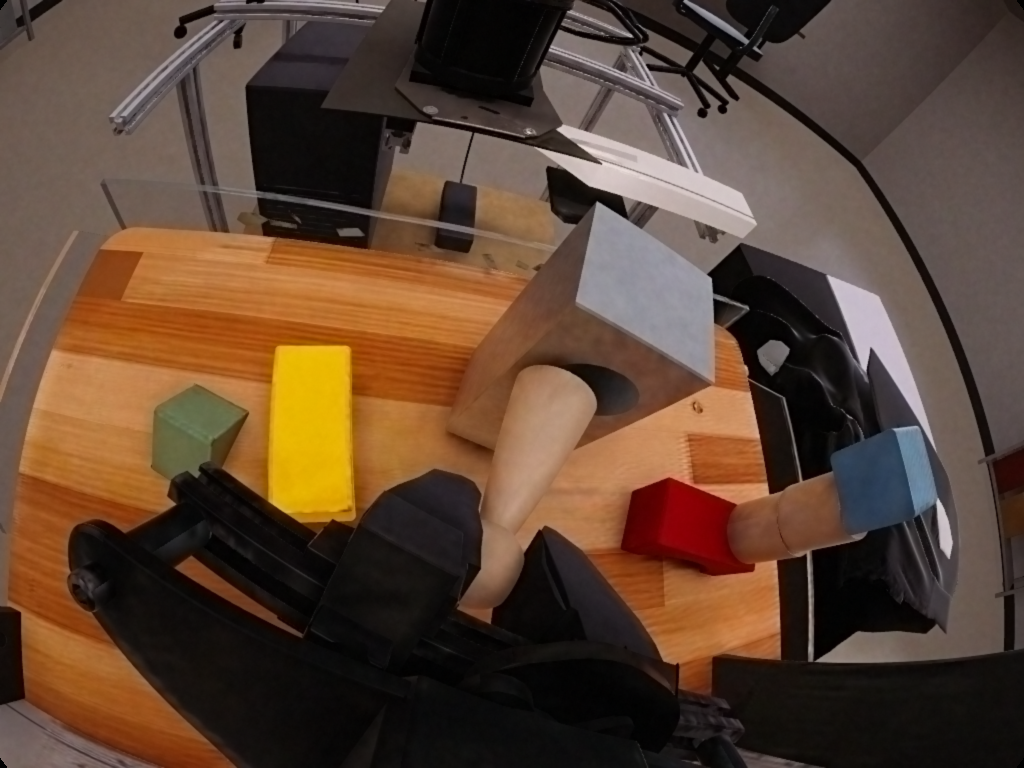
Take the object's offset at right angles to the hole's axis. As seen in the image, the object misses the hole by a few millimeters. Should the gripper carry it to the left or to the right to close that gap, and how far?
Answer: To the right, 9.4 mm
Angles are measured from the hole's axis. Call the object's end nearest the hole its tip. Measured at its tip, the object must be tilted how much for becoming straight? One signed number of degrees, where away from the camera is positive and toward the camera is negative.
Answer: -8°
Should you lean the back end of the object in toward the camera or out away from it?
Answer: away
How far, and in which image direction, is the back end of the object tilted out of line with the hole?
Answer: 8° to the left
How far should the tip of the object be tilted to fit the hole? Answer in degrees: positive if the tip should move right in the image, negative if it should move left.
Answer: -8°
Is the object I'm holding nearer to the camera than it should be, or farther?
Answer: It's nearer than it should be.
